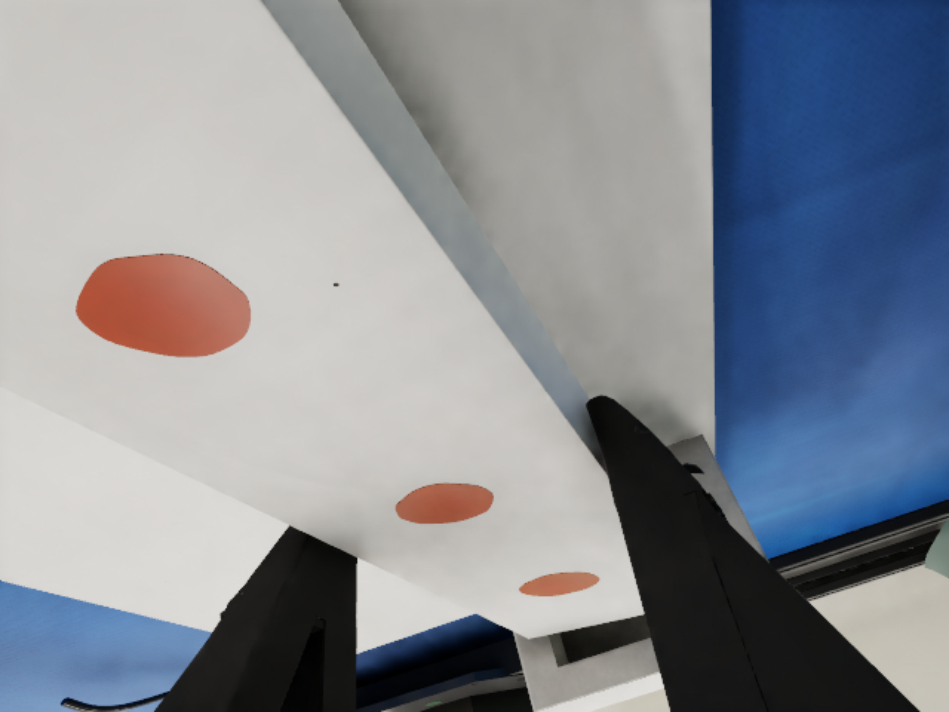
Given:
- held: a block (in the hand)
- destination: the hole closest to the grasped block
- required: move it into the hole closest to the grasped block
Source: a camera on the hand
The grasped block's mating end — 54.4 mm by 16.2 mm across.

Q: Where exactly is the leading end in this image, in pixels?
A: (605, 594)

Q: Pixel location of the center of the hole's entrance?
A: (633, 607)

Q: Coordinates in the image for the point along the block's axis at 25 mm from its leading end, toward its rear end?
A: (581, 575)

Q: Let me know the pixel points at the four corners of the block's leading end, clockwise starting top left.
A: (521, 587), (684, 549), (700, 603), (529, 639)

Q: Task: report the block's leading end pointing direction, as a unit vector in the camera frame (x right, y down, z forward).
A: [0.43, 0.51, 0.75]

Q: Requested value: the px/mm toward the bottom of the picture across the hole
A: 3.4

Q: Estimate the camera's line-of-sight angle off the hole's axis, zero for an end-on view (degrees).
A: 11

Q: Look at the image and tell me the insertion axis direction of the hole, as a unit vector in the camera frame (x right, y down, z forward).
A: [0.30, 0.52, 0.80]

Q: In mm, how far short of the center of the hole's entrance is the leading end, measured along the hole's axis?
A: Can't tell exactly from nearly end-on: roughly 0 to 15 mm. A side view would settle it.

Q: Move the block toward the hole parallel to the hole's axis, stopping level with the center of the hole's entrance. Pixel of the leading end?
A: (608, 599)

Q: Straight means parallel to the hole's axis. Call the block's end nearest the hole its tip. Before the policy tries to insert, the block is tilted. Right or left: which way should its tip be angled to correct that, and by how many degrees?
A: Left, 8 degrees

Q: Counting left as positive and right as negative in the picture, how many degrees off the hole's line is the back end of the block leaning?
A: 8°

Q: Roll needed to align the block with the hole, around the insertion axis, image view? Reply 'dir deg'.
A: ccw 7

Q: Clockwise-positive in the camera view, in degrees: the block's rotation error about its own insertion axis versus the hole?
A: 7°

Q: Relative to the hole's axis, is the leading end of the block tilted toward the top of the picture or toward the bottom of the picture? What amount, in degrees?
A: 1 degree down

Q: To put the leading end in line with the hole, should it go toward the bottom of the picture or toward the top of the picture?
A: down
